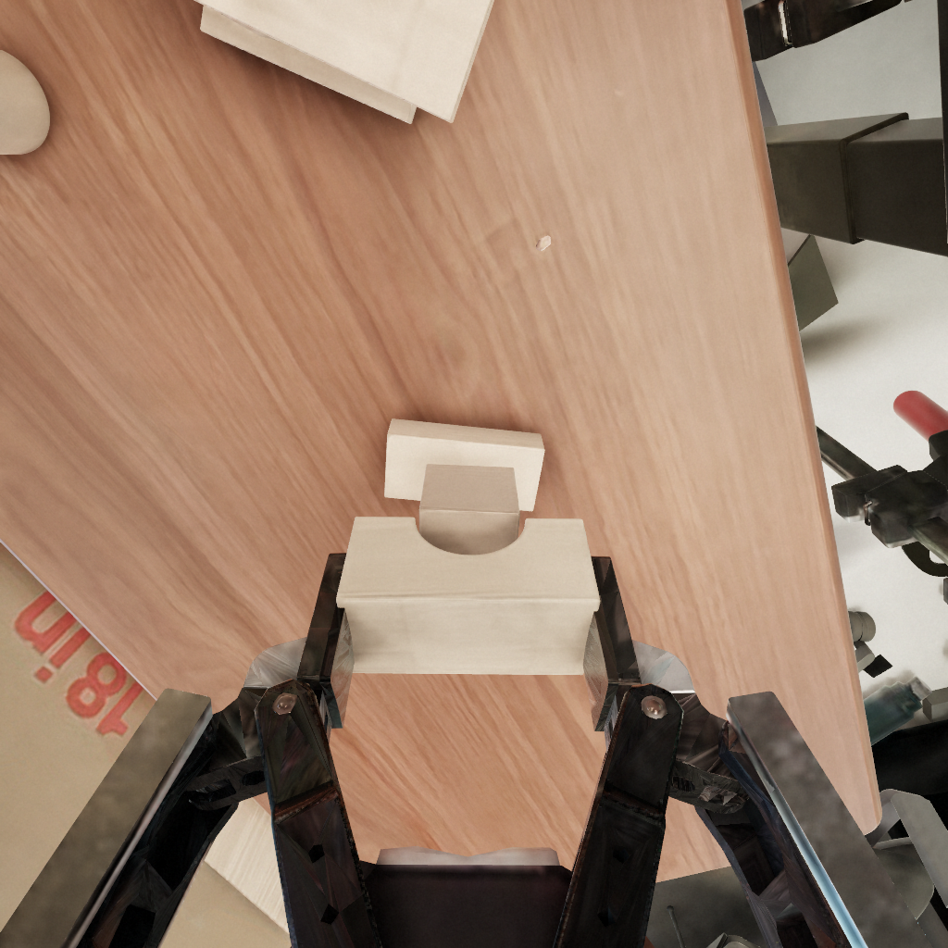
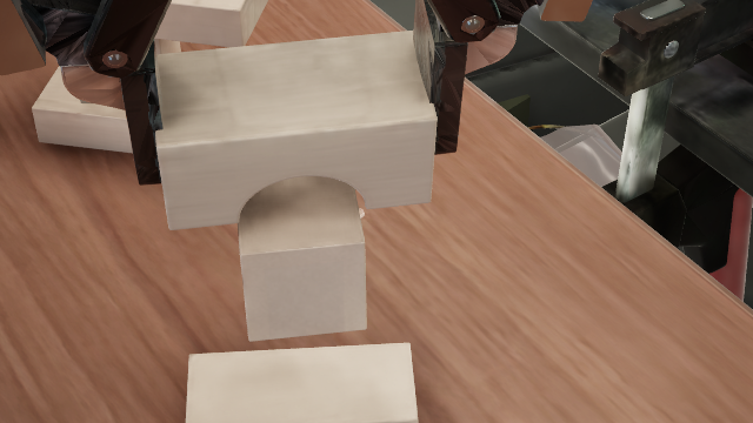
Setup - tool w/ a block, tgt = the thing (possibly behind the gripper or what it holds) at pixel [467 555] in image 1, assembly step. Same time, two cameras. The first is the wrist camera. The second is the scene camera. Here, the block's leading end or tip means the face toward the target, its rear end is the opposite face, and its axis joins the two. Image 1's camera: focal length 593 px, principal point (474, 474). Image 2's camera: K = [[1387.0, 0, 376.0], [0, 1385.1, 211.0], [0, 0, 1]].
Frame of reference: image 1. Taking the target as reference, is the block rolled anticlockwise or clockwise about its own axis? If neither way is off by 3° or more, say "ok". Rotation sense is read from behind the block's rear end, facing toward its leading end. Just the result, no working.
ok
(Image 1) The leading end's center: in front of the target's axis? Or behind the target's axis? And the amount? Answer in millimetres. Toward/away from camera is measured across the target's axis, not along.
in front, 4.8 mm
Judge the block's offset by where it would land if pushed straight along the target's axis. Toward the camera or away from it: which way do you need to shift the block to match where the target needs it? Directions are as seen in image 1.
Away
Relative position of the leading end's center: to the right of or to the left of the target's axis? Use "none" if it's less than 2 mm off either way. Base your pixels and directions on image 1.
none
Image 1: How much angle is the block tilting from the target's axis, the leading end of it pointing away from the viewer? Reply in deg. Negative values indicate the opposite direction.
-9
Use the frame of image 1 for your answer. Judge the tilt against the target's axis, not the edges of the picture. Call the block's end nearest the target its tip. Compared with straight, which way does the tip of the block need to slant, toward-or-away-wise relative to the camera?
Away from the camera
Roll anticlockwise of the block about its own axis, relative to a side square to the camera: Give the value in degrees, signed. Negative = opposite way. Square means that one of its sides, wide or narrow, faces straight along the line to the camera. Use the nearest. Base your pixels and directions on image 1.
0
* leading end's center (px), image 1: (468, 555)
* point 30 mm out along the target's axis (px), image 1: (466, 625)
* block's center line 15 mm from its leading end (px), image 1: (468, 596)
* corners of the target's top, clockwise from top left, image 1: (417, 509), (521, 513), (513, 596), (417, 593)
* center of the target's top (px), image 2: (297, 206)
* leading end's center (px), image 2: (294, 171)
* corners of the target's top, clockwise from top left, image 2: (231, 172), (351, 161), (366, 242), (238, 254)
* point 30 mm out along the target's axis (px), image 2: (290, 104)
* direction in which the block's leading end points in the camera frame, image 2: [-0.02, 0.65, 0.76]
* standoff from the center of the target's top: 6.7 mm
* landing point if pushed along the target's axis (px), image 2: (295, 193)
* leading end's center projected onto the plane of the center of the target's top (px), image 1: (468, 541)
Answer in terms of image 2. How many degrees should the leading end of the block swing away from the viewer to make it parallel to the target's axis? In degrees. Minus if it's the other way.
-9
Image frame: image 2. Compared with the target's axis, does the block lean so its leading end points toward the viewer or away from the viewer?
away
